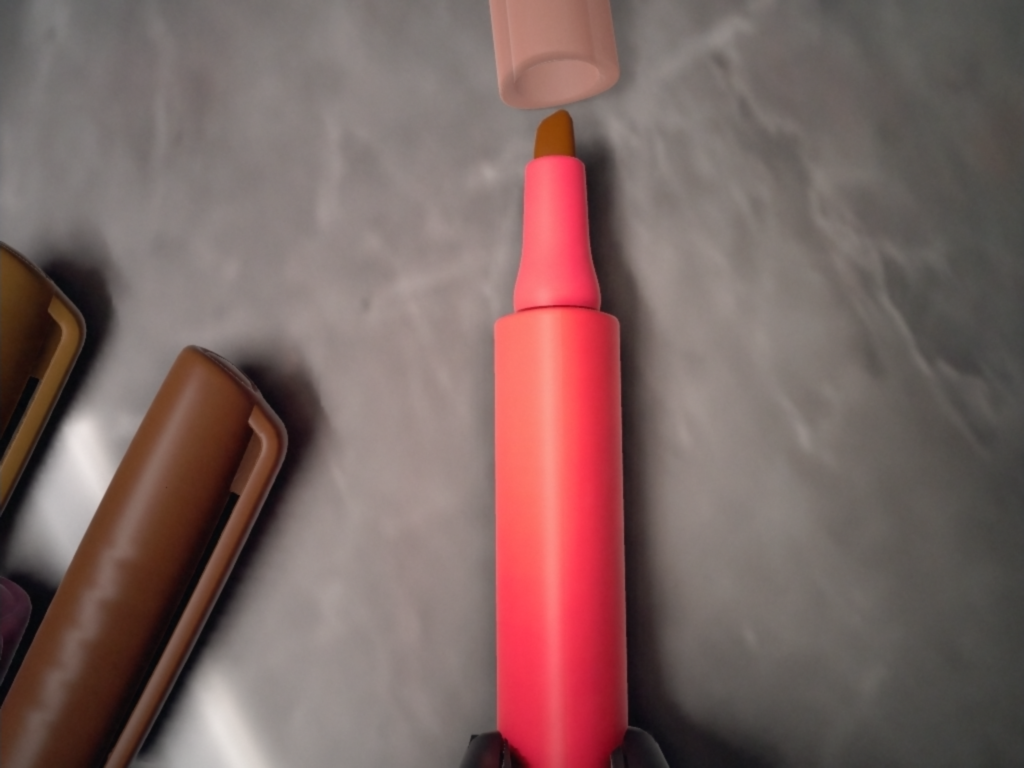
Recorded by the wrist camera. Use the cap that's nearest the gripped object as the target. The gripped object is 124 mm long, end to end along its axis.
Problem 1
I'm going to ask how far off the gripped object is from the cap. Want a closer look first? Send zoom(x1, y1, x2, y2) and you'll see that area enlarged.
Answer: zoom(370, 20, 680, 330)
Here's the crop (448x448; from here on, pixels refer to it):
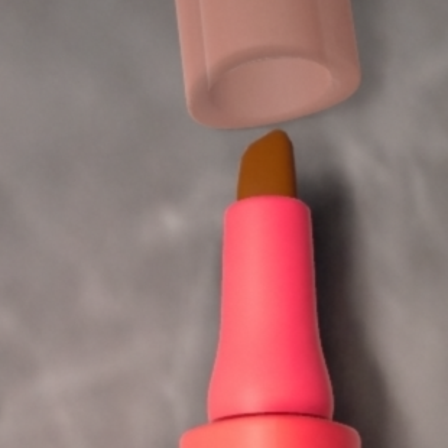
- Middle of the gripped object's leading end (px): (271, 128)
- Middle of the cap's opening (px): (269, 90)
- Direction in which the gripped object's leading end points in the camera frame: [-0.01, -1.00, 0.09]
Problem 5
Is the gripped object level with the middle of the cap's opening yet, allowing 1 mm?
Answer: No
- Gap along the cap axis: 4 mm
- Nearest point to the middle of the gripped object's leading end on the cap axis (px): (275, 137)
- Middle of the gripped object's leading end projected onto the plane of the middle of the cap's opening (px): (265, 80)
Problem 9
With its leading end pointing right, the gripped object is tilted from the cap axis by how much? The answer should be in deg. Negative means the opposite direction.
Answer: +6.2
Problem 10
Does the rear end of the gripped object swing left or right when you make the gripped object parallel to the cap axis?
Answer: Right
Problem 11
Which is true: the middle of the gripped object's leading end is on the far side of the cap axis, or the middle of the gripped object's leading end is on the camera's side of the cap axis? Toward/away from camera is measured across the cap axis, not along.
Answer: Camera's side
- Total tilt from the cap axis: 6.2°
